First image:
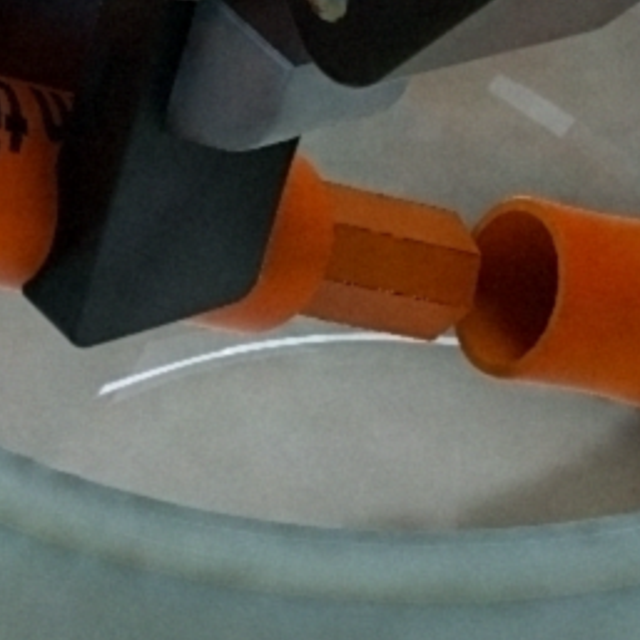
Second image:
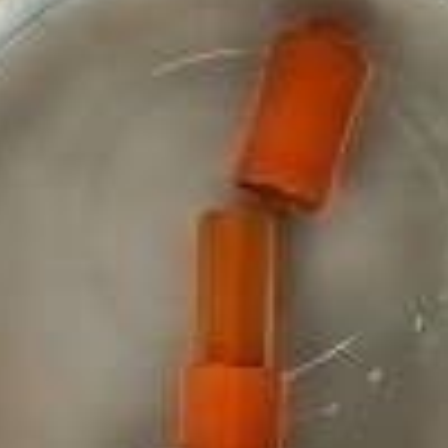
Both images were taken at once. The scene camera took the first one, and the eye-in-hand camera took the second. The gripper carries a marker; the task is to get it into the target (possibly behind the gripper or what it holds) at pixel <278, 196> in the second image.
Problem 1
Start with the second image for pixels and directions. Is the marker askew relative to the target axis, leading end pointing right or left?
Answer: left
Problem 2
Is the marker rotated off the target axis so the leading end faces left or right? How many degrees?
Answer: left, 16°
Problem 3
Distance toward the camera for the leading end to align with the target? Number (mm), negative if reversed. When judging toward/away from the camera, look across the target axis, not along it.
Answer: 2.0
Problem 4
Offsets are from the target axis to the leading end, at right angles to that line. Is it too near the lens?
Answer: No
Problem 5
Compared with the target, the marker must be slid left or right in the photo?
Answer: Right
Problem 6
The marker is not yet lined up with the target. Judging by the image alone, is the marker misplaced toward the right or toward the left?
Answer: Toward the left
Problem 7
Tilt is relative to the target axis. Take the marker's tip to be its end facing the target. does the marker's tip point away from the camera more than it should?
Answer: yes
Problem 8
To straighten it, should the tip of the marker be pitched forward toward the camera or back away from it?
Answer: The tip should be pitched forward toward the camera.
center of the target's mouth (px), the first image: [508, 287]
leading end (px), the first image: [423, 273]
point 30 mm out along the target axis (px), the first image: [255, 240]
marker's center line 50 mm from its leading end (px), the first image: [97, 202]
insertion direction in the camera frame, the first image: [0.78, 0.14, 0.61]
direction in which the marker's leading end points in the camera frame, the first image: [0.57, 0.12, 0.82]
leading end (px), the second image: [237, 217]
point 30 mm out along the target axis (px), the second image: [226, 360]
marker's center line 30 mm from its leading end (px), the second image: [232, 388]
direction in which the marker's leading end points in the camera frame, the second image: [0.06, -1.00, 0.06]
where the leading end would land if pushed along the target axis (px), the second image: [246, 188]
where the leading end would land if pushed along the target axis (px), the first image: [469, 281]
